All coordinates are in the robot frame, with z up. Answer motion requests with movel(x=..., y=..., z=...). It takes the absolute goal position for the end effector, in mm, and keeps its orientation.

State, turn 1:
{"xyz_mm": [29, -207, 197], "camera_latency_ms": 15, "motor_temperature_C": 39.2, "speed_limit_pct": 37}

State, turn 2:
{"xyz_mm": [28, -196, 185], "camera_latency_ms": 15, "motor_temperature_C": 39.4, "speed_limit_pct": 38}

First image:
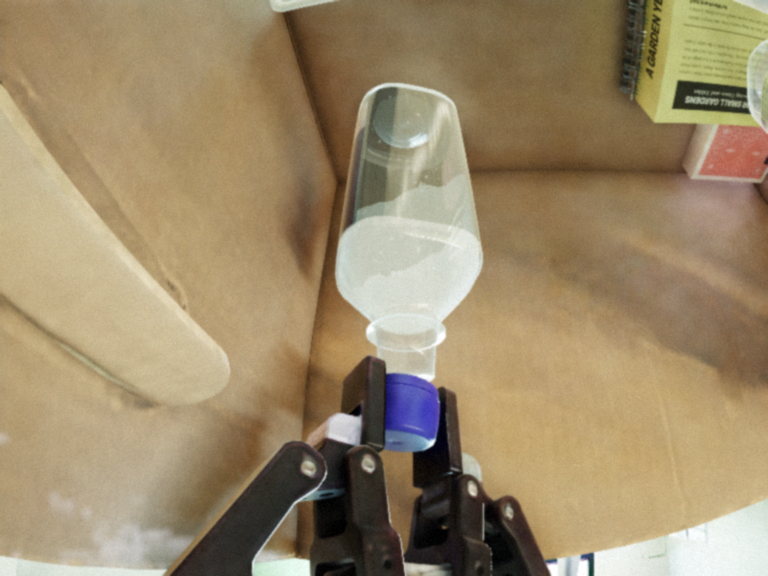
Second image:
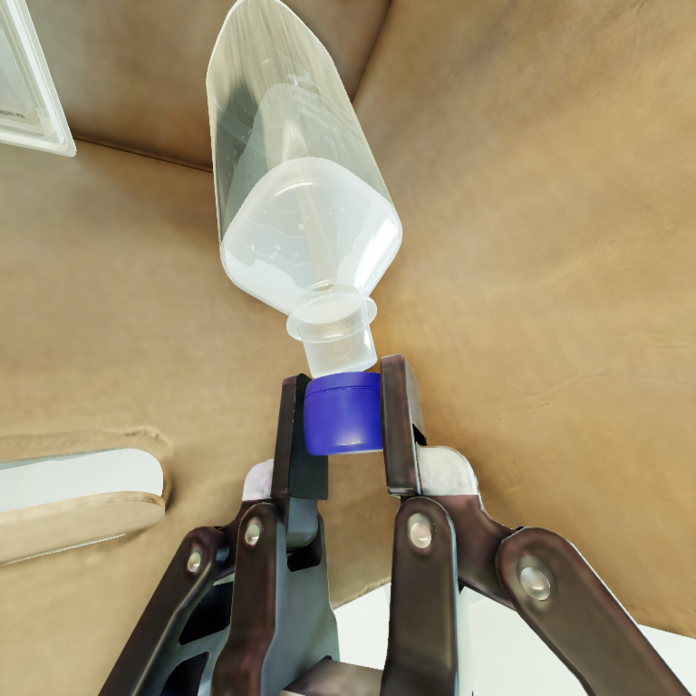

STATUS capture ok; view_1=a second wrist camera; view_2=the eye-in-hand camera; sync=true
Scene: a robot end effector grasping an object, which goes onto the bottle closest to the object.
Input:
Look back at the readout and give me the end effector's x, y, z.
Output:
[28, -196, 185]

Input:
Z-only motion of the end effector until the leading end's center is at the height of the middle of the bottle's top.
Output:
movel(x=28, y=-196, z=180)
